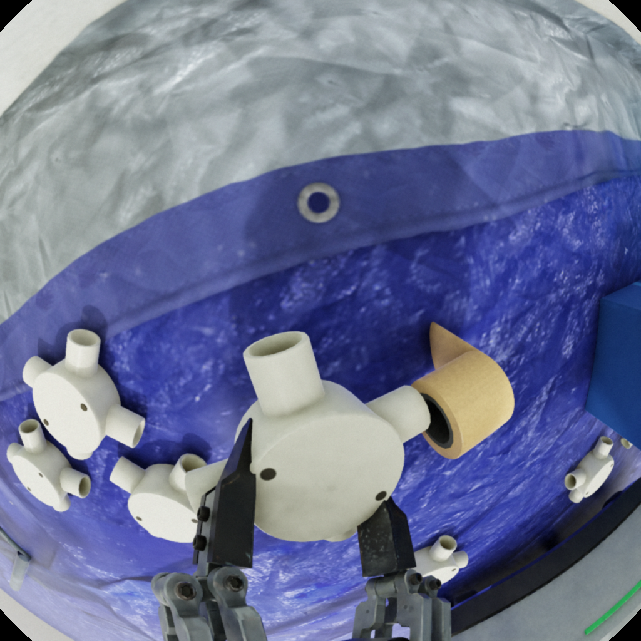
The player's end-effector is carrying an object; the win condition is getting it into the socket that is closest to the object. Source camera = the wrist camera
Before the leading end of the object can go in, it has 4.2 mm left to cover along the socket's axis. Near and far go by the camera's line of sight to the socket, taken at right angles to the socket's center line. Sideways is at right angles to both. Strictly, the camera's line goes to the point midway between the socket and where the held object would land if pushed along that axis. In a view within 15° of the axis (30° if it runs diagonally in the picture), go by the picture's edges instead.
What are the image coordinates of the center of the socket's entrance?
(433, 421)
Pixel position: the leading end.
(415, 407)
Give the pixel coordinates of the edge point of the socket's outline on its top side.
(420, 398)
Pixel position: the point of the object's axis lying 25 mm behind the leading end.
(371, 430)
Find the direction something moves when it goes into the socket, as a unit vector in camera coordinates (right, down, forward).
[0.91, -0.35, 0.22]
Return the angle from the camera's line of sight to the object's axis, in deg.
63°
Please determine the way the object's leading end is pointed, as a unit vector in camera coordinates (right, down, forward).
[0.91, -0.31, 0.28]
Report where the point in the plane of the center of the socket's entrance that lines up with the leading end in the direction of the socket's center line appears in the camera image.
(422, 403)
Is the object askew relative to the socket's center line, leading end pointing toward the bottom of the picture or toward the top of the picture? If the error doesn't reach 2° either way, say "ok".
ok
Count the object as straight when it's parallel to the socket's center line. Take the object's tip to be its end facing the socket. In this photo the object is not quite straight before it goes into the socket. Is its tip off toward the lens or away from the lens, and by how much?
Away from the lens, 4°
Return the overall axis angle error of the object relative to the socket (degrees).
4°
